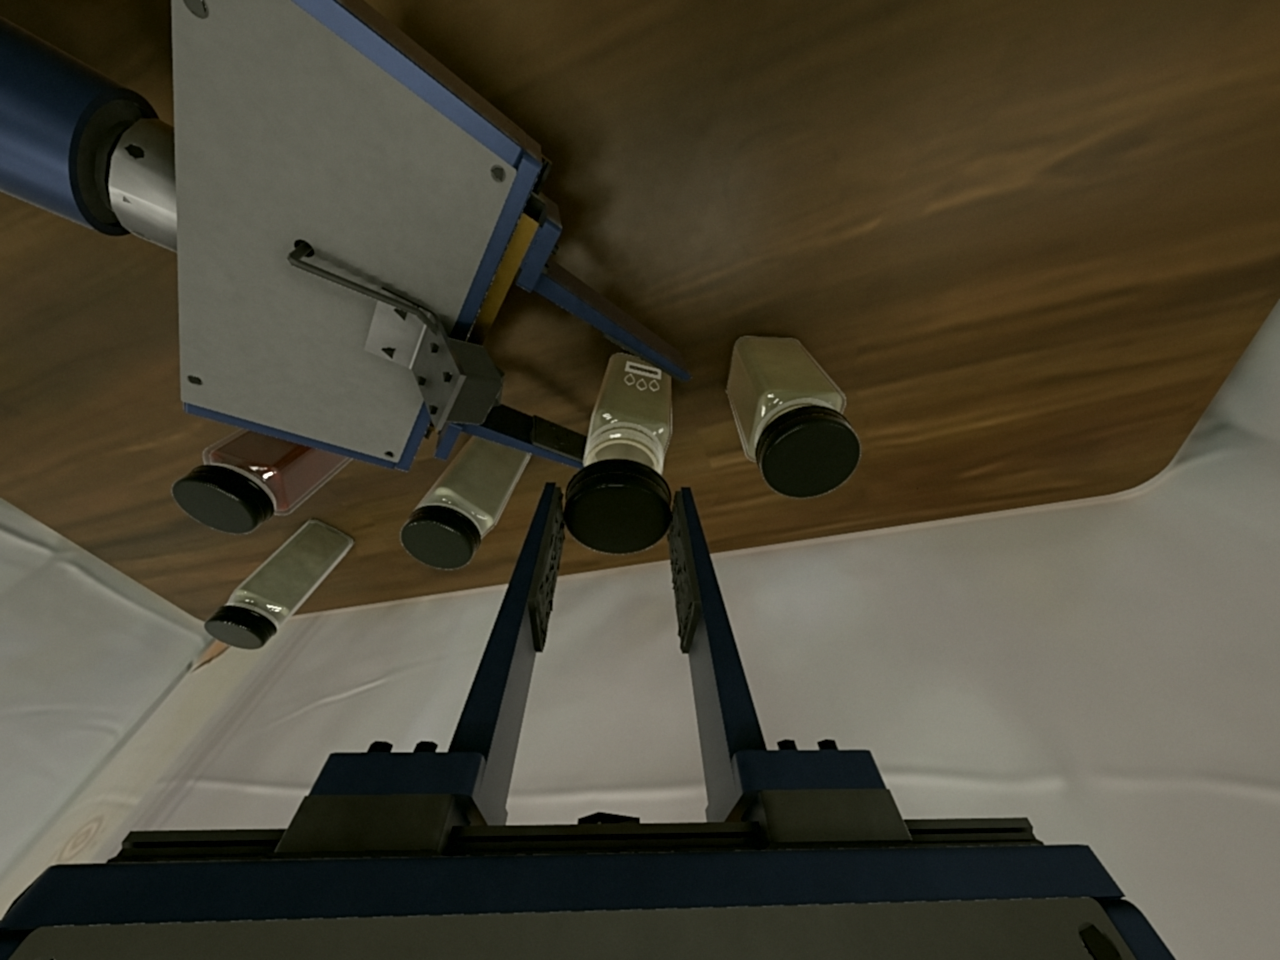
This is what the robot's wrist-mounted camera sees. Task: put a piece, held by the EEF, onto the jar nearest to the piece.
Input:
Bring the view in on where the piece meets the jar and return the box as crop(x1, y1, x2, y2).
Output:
crop(530, 370, 720, 560)
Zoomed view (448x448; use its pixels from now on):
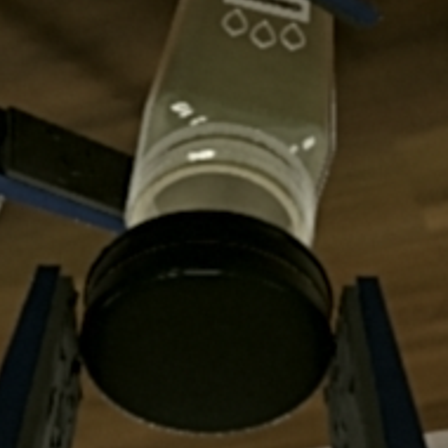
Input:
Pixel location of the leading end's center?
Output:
(209, 303)
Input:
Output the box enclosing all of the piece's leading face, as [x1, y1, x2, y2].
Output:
[84, 206, 333, 383]
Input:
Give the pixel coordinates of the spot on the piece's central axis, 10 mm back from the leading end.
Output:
(206, 347)
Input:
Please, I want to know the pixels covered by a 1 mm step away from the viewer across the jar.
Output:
4.1
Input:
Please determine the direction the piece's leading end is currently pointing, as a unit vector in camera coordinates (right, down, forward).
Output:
[0.00, -0.67, 0.74]
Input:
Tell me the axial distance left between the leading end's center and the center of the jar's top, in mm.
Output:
30
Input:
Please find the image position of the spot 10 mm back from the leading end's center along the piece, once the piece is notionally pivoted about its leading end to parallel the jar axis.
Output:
(202, 343)
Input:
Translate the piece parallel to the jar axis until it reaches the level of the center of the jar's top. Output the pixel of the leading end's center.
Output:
(224, 203)
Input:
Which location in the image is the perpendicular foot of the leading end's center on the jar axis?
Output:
(201, 342)
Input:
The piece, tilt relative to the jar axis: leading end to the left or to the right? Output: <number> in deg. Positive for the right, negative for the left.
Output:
-4
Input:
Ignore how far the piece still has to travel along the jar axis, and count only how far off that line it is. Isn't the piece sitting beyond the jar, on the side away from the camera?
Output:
No
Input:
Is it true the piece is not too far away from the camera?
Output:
Yes
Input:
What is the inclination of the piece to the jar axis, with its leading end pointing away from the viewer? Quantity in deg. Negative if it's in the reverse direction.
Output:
-5
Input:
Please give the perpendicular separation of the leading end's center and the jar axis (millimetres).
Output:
9
